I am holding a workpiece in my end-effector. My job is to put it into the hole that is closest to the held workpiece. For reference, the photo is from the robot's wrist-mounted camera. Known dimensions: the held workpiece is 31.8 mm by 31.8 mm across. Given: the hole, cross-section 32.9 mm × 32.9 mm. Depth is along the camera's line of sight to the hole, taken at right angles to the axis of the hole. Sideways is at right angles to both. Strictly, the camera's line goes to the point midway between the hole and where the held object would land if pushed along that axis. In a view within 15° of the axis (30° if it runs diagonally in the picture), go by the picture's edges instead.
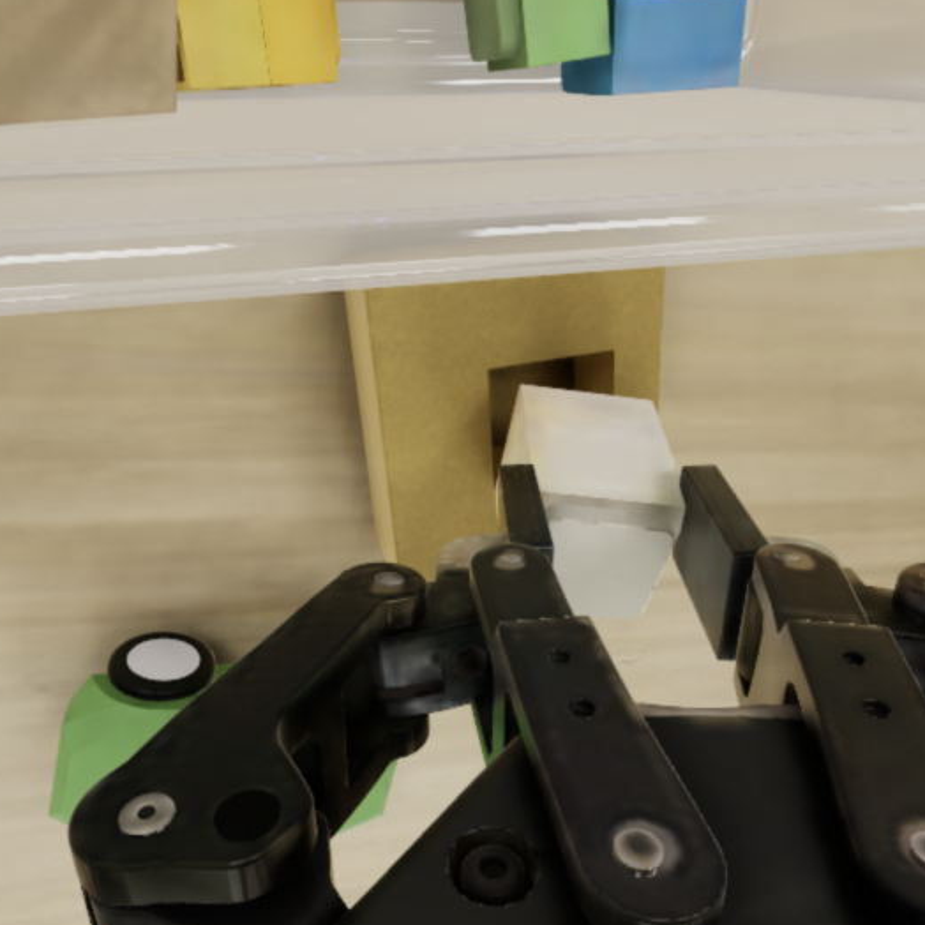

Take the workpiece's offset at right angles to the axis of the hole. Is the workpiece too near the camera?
No
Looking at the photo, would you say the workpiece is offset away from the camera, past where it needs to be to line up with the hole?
Yes
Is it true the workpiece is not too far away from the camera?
No
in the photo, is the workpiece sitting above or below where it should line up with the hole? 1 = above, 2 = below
2
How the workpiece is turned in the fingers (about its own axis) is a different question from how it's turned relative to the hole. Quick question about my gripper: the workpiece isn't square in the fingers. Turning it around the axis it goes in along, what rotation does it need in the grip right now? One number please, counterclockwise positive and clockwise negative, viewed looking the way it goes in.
10°
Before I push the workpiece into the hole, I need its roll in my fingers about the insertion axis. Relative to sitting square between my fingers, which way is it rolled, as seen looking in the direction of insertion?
Clockwise
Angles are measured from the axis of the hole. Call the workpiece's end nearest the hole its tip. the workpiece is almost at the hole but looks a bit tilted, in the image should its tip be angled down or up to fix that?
its tip should be angled down.
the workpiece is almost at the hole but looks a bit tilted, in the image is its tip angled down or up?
its tip is angled up.
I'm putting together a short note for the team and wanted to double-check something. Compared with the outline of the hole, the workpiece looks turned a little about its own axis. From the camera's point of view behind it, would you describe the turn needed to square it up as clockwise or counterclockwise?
Counterclockwise
